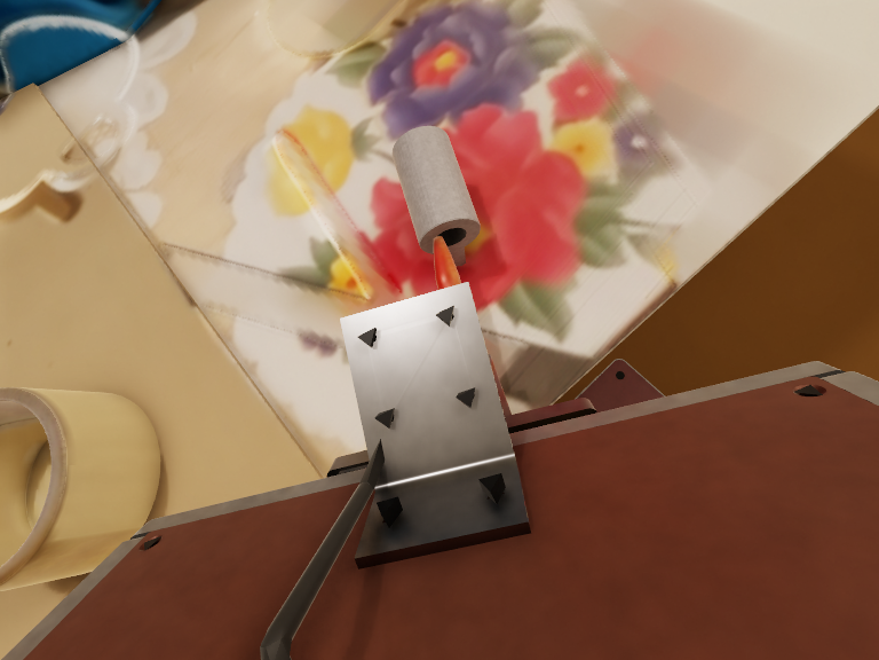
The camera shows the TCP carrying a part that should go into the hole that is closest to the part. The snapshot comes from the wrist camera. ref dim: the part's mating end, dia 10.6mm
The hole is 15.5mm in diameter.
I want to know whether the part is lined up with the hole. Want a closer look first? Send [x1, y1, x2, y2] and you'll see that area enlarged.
[390, 180, 510, 300]
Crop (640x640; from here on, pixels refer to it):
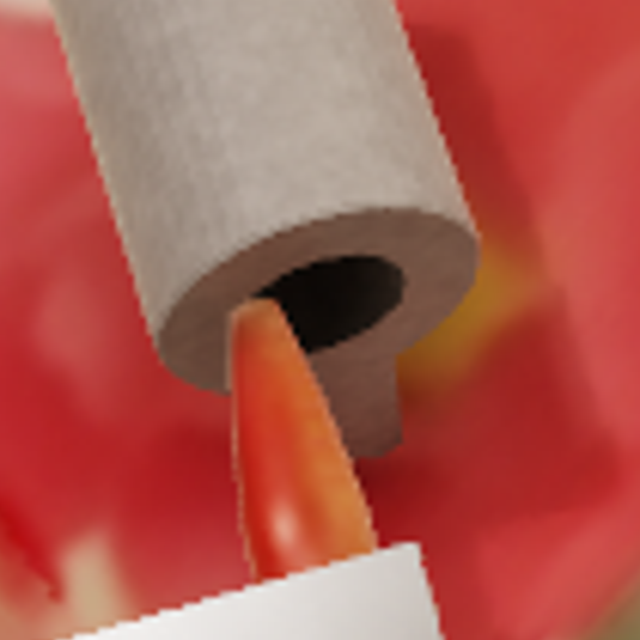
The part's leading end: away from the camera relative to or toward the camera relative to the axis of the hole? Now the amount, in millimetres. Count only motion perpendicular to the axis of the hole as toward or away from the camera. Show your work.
Leading end at [254, 312], hole at [320, 307]
Gap along the axis ≈ 1.3 mm
Pushed straight in, it lands at [250, 300]
Its miss has a component of 29.0 px toward the camera
Scale that way ≈ 5.6 px/mm
Offset = 29.0 / 5.6 = 5.2 mm
So: 5.2 mm toward
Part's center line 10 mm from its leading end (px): [280, 418]
